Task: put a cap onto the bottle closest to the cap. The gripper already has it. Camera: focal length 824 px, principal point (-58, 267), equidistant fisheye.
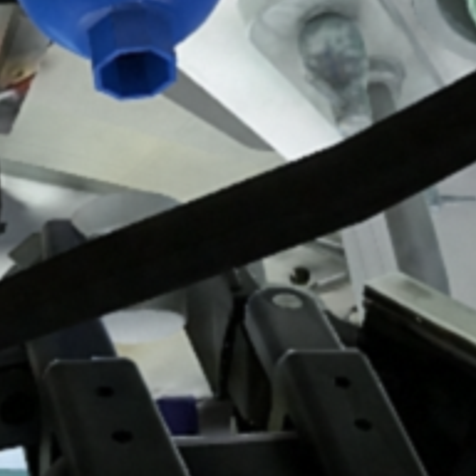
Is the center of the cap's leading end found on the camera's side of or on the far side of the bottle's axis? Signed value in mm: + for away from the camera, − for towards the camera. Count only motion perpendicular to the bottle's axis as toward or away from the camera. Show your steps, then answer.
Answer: Leading end at (130, 219), bottle at (135, 74)
Gap along the axis ≈ 34.3 mm
Pushed straight on, it lands at (110, 86)
Its miss has a component of 7.9 px away from the camera
Scale that way ≈ 2.71 px/mm
Offset = 7.9 / 2.71 = 2.9 mm
Final answer: +2.9
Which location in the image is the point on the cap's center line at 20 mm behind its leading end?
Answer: (138, 311)
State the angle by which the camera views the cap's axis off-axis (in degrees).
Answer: 62°
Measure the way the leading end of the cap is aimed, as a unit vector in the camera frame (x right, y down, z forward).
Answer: [0.02, -0.91, 0.42]
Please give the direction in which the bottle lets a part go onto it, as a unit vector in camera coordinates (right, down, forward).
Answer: [-0.02, -0.90, 0.43]
